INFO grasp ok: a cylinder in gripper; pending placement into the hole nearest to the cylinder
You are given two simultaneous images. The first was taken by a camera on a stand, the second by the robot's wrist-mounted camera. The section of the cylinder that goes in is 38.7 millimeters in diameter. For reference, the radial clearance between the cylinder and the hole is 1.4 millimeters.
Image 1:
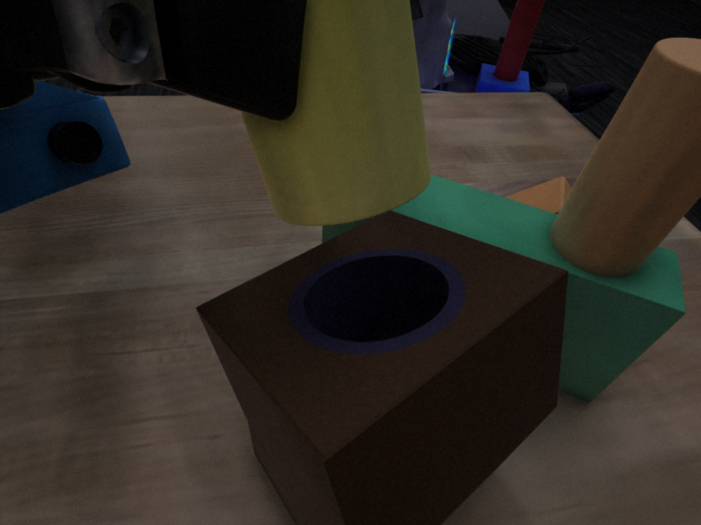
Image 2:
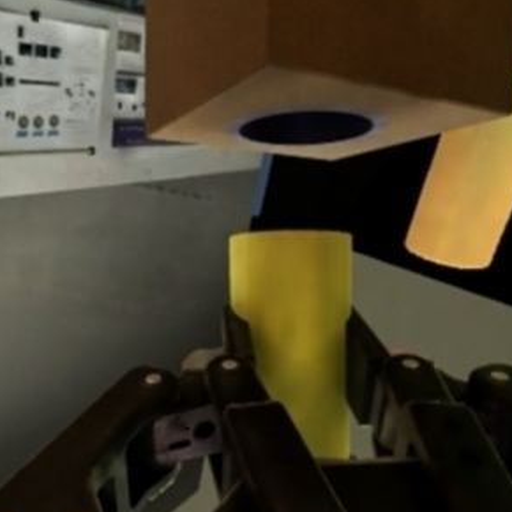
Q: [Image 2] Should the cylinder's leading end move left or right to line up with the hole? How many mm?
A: Right, 4 mm

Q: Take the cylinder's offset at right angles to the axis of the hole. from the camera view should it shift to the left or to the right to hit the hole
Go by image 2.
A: to the right

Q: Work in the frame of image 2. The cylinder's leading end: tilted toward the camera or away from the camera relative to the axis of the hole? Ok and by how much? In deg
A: Away, 3°

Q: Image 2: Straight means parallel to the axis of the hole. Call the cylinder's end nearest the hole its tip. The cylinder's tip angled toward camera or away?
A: away

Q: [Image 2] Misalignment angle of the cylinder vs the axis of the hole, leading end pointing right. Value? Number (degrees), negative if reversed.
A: -1
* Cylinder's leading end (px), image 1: [350, 191]
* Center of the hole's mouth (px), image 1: [374, 292]
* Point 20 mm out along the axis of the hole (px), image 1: [362, 230]
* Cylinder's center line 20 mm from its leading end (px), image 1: [330, 105]
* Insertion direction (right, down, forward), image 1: [0.18, 0.85, 0.50]
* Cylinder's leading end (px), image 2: [289, 236]
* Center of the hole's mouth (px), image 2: [304, 130]
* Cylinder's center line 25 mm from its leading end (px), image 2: [288, 314]
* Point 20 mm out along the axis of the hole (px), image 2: [302, 195]
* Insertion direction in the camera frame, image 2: [0.01, -1.00, -0.09]
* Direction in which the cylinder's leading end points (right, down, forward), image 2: [0.00, -1.00, -0.04]
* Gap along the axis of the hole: 33 mm
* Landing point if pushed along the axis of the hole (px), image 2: [292, 131]
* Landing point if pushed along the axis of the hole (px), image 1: [372, 300]

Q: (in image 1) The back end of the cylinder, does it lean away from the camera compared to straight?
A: Yes

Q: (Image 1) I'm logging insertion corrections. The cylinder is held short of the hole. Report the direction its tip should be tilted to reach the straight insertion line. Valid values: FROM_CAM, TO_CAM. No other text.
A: FROM_CAM

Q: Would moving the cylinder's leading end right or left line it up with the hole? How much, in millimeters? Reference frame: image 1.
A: Right, 1 mm

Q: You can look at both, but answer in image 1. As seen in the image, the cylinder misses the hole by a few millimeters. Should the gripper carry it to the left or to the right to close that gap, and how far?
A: To the right, 1 mm
